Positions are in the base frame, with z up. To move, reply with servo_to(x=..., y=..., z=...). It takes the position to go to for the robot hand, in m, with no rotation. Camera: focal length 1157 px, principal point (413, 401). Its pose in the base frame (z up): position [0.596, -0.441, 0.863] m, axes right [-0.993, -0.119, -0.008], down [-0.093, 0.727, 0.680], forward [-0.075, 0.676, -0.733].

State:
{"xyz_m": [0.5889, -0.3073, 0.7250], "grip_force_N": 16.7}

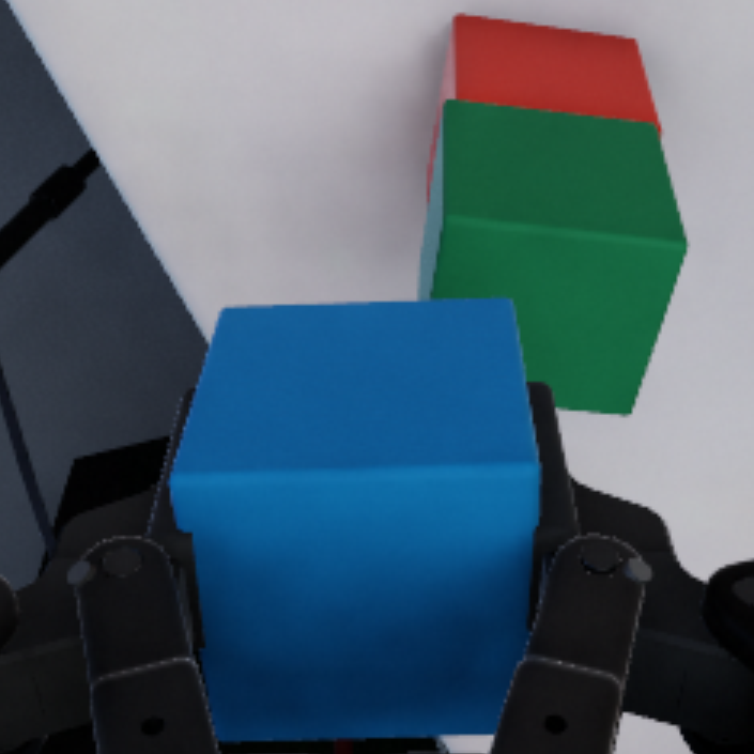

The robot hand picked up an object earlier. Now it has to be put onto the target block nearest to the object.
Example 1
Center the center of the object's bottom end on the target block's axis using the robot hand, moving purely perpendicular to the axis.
servo_to(x=0.5528, y=-0.2977, z=0.7250)
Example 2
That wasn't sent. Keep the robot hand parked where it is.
servo_to(x=0.5889, y=-0.3073, z=0.7250)
